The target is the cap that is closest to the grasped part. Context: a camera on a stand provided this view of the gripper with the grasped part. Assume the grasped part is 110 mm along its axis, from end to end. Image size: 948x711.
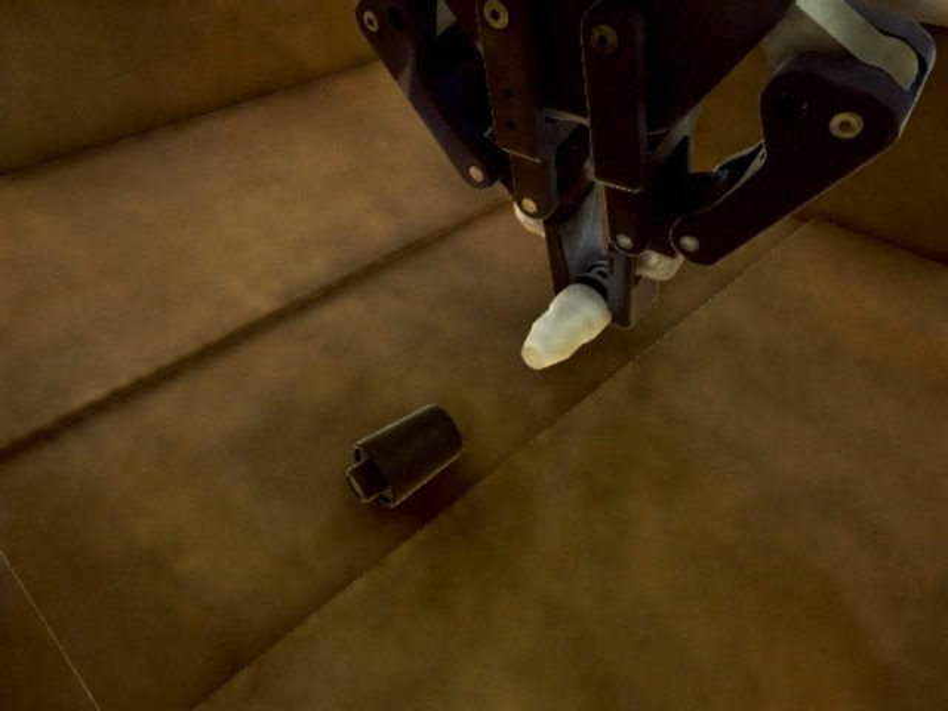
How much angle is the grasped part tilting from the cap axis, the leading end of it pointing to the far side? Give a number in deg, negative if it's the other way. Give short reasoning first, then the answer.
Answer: Leading end at (532, 357)
30 mm back along its center line: (587, 305)
If it were straight, that would be at (601, 314)
The difference has a component of 5.6 px to the far side
At about 2.07 px/mm, that's 5.6 / 2.07 = 2.7 mm
Its tail end leans asin(2.7 / 30) = 5° that way, so its leading end points to the near side
Answer: -5

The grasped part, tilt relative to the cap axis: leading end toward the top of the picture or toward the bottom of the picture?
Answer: Down

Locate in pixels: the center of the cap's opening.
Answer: (444, 429)

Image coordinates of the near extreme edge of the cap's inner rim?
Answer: (454, 424)

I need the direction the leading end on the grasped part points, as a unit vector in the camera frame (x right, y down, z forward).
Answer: [-0.62, 0.55, -0.56]

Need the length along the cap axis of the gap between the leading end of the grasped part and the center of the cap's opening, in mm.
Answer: 35.1 mm

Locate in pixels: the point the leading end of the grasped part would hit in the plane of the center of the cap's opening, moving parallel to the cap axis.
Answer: (437, 418)
